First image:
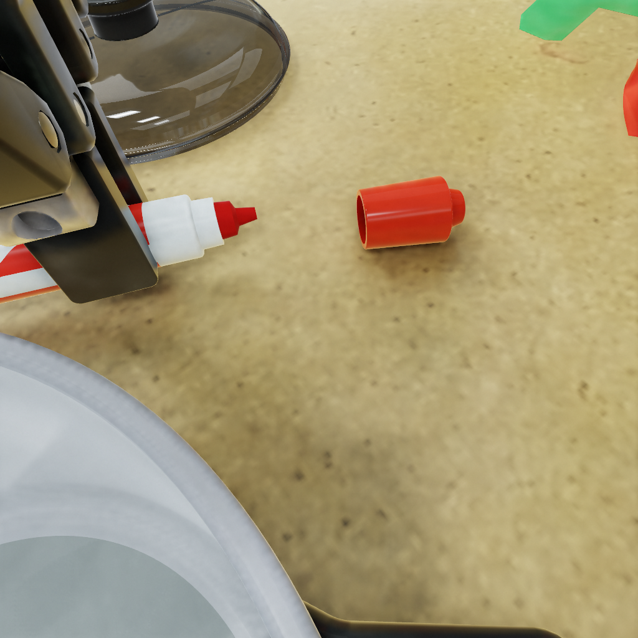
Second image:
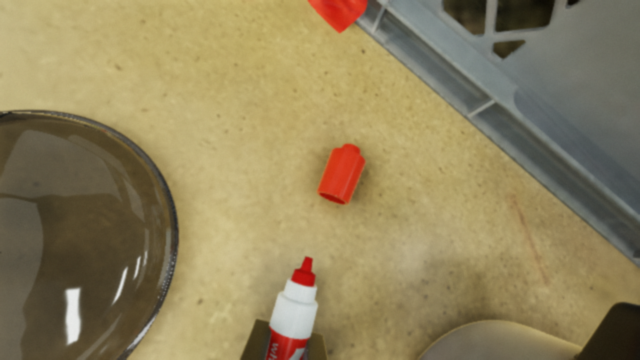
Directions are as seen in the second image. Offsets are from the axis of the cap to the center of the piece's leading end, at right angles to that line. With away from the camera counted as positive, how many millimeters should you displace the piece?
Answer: 7 mm
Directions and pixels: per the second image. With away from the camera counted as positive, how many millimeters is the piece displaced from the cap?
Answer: -7 mm
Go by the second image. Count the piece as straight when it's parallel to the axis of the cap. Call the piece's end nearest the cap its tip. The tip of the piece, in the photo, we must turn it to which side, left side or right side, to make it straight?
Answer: right
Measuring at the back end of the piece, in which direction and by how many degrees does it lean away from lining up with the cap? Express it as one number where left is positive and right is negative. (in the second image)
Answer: -7°
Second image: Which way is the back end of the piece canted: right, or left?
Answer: It's canted right.
